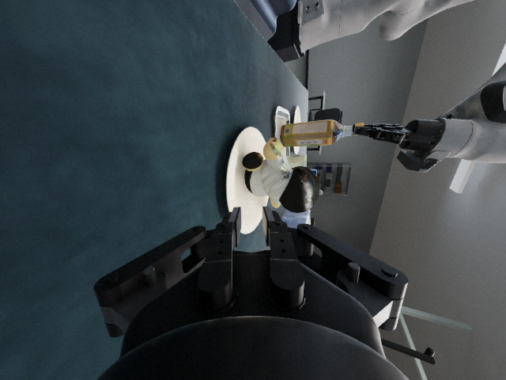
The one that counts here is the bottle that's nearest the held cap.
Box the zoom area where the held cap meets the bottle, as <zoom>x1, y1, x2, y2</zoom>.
<zoom>300, 80, 400, 180</zoom>
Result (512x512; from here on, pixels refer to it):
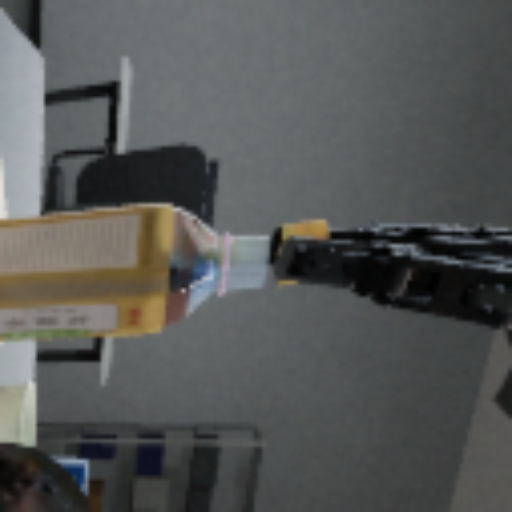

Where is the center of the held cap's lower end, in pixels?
(279, 256)

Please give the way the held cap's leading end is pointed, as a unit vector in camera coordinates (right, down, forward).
[-0.89, -0.01, 0.45]

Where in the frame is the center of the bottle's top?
(264, 261)

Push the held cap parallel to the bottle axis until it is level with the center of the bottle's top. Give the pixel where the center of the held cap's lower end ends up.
(263, 257)
